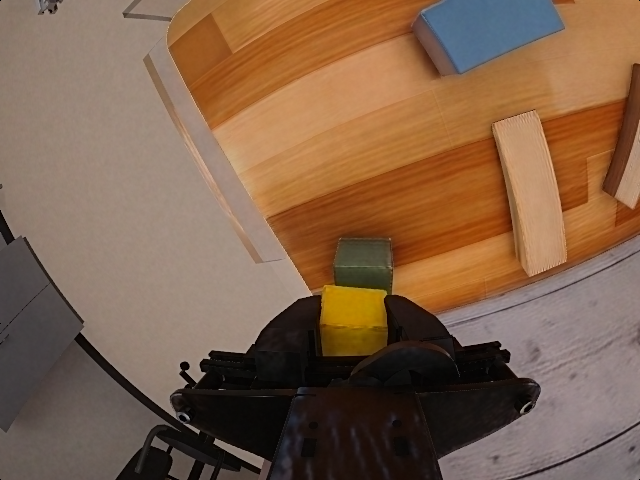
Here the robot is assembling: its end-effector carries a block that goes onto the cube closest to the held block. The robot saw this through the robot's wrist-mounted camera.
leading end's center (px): [351, 312]
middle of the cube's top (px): [363, 289]
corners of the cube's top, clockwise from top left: [332, 266], [393, 266], [390, 310], [336, 309]
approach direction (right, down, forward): [0.17, -0.51, 0.84]
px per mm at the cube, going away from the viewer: 1.5
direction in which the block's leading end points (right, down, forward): [0.08, -0.37, 0.93]
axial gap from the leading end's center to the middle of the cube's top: 16.0 mm
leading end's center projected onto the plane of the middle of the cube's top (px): [354, 290]
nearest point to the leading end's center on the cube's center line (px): [361, 311]

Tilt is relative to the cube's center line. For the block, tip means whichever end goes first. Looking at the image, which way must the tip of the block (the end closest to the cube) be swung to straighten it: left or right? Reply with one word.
right

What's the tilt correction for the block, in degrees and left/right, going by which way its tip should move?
5.2° right

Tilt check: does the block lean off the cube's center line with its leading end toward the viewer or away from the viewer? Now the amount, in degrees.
9.5° away

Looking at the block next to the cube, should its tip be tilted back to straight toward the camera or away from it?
Its tip should be tilted back toward the camera.

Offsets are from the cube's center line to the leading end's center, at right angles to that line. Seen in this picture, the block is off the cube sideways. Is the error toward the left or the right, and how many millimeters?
Toward the left, 4.7 mm

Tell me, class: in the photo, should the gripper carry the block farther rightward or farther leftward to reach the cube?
It should carry it farther rightward.

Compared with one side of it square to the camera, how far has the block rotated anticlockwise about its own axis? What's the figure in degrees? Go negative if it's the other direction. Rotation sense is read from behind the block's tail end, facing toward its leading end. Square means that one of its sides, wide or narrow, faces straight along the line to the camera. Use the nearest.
-8.3

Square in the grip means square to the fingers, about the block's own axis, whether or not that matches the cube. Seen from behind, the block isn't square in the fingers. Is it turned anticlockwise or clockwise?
clockwise

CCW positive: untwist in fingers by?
+8.6°

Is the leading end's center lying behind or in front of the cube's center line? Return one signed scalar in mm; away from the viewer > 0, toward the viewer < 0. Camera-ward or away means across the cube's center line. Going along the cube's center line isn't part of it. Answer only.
1.0

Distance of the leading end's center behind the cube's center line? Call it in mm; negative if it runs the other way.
1.0

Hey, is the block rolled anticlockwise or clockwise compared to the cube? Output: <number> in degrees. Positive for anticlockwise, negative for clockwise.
-8.5

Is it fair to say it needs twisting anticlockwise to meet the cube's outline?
Yes
